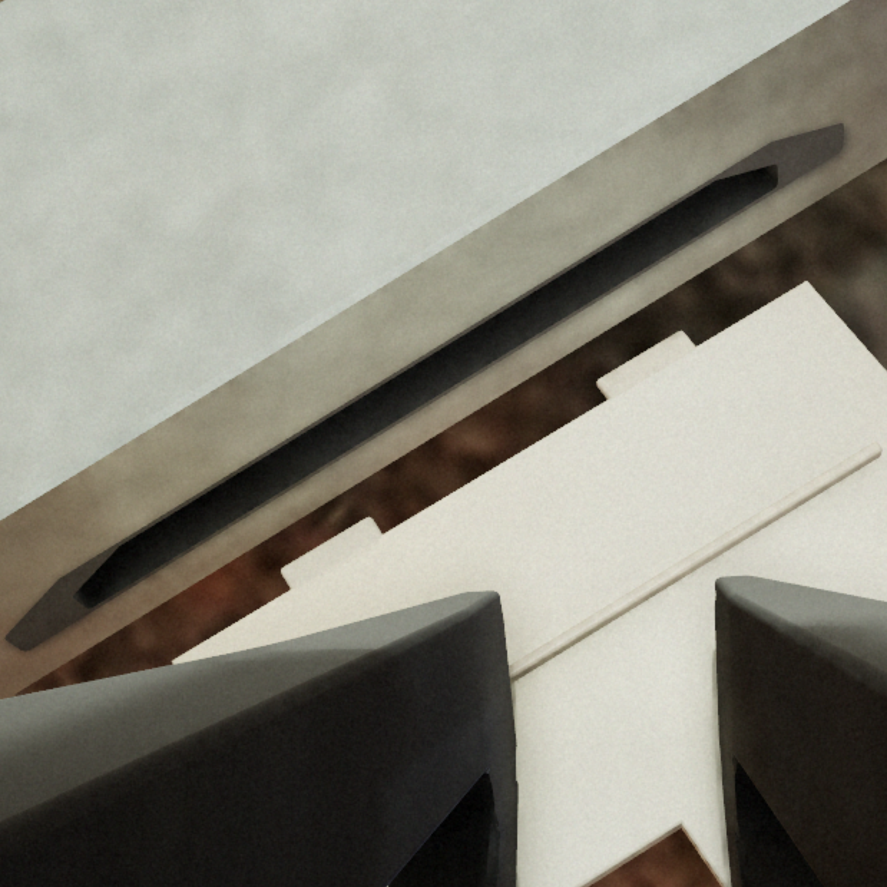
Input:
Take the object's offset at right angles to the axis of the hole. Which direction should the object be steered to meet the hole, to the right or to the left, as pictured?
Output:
It should be steered to the left.
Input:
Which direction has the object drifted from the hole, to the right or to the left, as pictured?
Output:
It has drifted to the right.
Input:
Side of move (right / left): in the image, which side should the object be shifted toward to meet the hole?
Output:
Left
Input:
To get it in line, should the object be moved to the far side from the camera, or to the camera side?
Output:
To the camera side, 9.2 mm.
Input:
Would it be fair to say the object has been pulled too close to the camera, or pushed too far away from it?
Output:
pushed
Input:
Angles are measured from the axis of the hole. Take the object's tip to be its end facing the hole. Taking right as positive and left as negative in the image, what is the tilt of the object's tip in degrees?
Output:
-2°
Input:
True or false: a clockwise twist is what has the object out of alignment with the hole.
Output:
True
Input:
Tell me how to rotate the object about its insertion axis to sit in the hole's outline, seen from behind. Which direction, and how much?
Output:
Counterclockwise, 4 degrees
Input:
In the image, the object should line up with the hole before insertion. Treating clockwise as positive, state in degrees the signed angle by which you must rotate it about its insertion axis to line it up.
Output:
-4°
